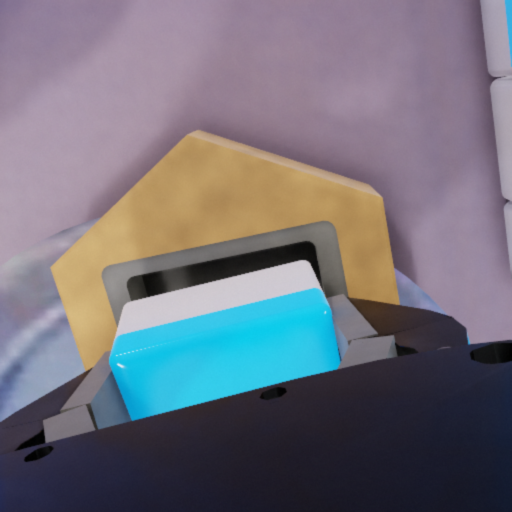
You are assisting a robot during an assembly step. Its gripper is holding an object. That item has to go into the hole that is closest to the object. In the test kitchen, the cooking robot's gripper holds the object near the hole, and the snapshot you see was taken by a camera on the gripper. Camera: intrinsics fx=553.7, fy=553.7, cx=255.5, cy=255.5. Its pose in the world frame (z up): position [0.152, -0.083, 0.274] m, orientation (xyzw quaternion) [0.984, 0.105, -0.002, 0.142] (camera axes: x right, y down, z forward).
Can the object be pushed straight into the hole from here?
Not yet. Swing the object's rear end 8.2° left and 5.3° towards the camera, pivoting on its leading end. Then push it straight in.

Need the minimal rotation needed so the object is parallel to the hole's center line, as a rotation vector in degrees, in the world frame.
[-5, -8, 0]

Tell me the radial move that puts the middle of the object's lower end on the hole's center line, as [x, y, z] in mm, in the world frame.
[0.2, 0.0, 0.0]
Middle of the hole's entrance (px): [234, 324]
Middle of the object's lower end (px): [231, 336]
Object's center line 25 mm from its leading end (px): [236, 391]
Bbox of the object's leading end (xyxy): [121, 256, 331, 409]
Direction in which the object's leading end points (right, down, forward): [-0.09, -0.39, 0.92]
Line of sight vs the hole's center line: 23.7°
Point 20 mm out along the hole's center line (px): [228, 354]
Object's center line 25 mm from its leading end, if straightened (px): [222, 381]
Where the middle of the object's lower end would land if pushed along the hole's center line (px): [233, 324]
